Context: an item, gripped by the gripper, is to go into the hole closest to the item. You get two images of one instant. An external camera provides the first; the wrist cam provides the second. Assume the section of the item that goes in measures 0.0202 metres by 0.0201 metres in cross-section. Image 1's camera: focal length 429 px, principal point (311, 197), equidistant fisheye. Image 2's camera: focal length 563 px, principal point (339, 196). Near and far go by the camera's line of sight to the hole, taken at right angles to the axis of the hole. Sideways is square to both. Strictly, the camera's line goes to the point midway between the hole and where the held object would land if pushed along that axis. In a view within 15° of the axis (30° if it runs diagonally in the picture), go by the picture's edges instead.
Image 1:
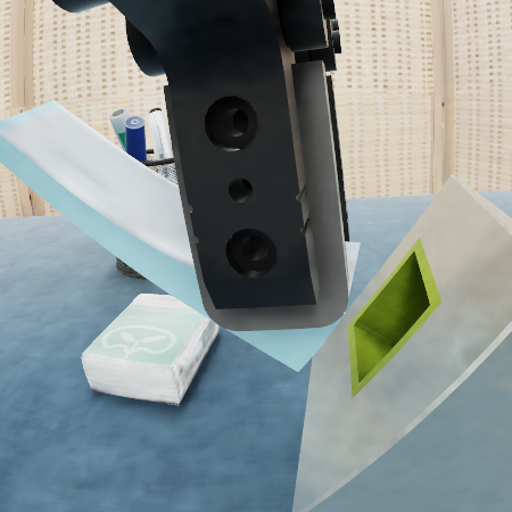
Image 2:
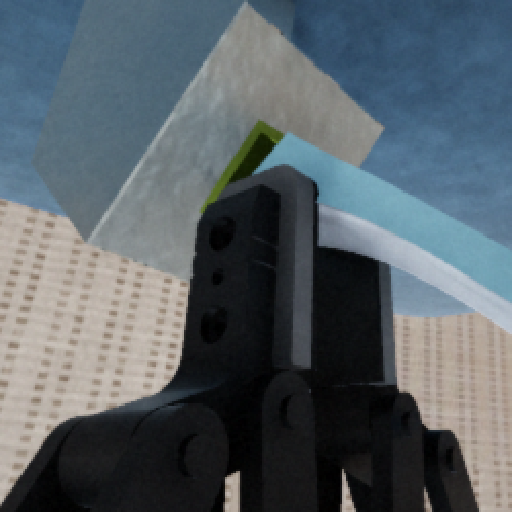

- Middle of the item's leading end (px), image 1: (331, 312)
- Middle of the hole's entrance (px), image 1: (386, 316)
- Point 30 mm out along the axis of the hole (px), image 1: (262, 239)
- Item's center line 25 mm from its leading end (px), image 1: (216, 244)
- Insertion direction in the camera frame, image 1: [0.84, 0.54, 0.09]
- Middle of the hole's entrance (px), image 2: (270, 188)
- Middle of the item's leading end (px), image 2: (284, 185)
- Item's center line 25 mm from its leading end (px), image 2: (355, 227)
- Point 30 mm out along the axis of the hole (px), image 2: (343, 237)
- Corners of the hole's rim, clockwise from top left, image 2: (264, 126), (323, 169), (276, 243), (210, 209)
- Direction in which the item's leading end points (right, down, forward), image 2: [-0.63, -0.35, 0.70]
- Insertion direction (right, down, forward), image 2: [-0.61, -0.36, 0.71]
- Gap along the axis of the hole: 11.8 mm
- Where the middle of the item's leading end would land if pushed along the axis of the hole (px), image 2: (258, 168)
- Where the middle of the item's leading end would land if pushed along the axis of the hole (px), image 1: (381, 341)
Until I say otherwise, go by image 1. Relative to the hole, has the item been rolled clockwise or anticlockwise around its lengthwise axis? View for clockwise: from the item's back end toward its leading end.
Clockwise
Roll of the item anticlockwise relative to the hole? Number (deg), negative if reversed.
-14
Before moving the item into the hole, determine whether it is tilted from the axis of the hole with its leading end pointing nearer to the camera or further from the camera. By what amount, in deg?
1 deg nearer
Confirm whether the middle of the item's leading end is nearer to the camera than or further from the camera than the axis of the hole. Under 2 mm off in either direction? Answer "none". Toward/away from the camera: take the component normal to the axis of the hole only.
Nearer
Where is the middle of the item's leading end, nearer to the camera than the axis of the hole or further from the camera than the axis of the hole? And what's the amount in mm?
4.7 mm nearer
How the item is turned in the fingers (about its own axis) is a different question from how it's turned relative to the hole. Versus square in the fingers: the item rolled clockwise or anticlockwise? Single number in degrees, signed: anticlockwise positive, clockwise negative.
-16
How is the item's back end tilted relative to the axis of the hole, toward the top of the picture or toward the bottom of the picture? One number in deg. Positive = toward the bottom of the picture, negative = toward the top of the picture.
1
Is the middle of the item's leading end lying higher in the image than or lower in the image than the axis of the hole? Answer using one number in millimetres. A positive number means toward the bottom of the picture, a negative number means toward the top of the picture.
5.0
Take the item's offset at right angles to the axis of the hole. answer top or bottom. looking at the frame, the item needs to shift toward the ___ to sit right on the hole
top
